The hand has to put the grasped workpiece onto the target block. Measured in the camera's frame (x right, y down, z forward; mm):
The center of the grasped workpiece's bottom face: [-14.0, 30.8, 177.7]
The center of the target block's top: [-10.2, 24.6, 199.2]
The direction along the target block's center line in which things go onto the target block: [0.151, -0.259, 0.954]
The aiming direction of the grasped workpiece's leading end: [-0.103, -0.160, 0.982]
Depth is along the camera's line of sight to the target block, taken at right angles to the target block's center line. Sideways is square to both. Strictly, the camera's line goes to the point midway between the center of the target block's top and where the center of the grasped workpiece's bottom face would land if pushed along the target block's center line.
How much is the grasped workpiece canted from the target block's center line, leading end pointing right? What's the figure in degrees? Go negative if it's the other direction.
-10.3
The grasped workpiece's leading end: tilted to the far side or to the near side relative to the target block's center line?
far side
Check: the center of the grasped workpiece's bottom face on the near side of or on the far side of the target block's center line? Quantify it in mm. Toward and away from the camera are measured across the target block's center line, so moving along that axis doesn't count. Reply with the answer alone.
far side, 0.4 mm
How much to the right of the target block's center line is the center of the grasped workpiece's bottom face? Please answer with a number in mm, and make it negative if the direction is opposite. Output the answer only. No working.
-0.2
